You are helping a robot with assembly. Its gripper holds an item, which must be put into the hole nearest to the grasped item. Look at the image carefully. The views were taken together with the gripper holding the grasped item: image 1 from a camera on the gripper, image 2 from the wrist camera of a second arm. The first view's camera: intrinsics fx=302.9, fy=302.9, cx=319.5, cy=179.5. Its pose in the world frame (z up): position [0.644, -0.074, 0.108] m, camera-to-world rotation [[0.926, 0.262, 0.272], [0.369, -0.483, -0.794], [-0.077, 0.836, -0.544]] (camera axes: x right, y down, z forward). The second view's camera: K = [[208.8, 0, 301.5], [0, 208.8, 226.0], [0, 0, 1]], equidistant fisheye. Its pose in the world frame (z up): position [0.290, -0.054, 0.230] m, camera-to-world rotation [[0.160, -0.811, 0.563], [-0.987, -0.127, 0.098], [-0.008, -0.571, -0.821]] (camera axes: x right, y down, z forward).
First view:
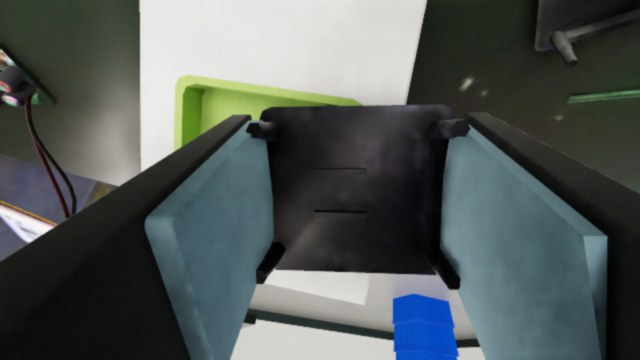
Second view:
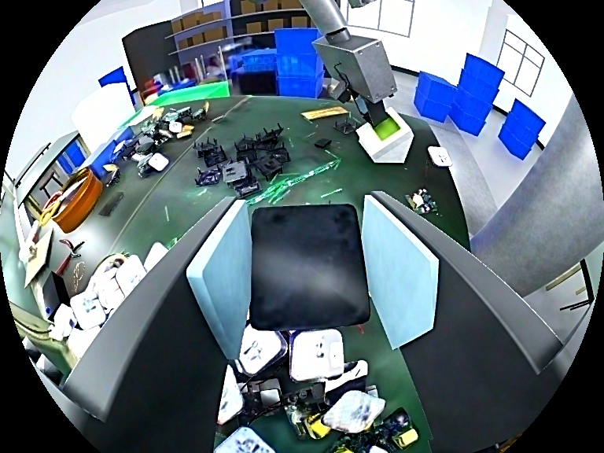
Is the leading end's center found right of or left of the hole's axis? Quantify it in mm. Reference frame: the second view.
left, 4.5 mm
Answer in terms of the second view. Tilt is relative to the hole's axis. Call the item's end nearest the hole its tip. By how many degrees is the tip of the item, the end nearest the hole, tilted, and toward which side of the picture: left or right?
6° to the right
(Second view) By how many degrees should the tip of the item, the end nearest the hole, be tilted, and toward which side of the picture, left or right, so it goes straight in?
6° to the left
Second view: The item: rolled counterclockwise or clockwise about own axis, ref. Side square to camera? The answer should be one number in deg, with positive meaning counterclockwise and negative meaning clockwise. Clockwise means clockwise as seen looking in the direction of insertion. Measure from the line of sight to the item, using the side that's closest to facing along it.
8
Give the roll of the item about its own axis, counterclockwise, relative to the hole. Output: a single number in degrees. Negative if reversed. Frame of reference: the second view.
9
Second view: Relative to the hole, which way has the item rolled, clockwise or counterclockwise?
counterclockwise
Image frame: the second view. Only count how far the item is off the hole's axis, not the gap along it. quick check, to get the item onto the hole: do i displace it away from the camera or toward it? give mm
toward the camera, 26.9 mm
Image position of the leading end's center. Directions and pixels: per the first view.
[353, 190]
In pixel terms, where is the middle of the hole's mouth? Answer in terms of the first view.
[259, 173]
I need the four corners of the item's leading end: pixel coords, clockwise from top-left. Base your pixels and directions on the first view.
[260, 108], [452, 104], [444, 270], [266, 265]
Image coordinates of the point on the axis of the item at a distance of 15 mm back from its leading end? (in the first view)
[353, 203]
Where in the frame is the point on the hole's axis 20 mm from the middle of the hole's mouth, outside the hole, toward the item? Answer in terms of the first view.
[229, 191]
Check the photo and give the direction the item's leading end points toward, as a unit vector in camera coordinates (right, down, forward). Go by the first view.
[0.10, -0.14, 0.99]
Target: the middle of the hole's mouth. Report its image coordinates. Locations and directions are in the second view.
[385, 126]
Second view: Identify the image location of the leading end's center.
[375, 116]
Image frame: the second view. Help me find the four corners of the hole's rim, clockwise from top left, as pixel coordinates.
[370, 125], [388, 113], [401, 128], [381, 141]
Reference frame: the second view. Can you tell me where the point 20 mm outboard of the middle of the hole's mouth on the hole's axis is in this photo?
[381, 120]
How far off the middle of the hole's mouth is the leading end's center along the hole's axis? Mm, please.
10.7 mm
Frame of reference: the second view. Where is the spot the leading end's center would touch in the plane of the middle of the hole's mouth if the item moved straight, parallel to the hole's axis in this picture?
[377, 119]
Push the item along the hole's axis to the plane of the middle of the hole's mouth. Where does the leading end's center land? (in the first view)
[354, 180]
